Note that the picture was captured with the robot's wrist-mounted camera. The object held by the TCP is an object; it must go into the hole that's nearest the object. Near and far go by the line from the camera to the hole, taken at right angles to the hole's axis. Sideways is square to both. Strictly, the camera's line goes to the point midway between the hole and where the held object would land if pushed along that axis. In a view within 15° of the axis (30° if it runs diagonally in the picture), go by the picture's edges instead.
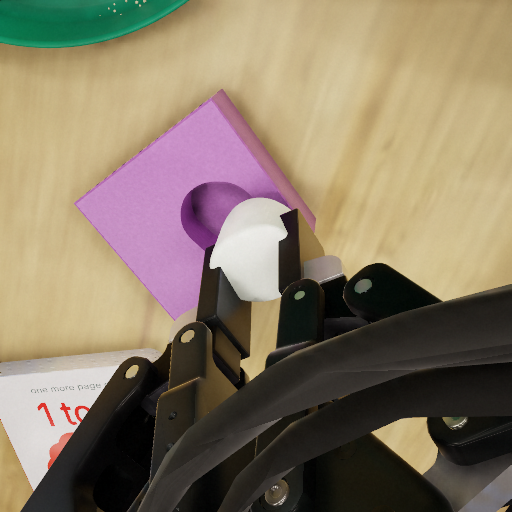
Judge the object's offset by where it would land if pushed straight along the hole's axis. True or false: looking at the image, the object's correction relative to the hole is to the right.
False
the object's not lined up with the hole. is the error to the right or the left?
to the right
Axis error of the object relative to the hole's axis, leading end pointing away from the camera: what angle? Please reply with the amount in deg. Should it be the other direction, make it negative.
-0.6
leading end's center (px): (266, 231)
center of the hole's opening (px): (222, 219)
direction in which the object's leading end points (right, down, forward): [0.14, -0.43, 0.89]
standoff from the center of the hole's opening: 6 mm
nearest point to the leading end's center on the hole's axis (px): (219, 225)
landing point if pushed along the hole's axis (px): (268, 224)
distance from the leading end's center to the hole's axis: 17 mm
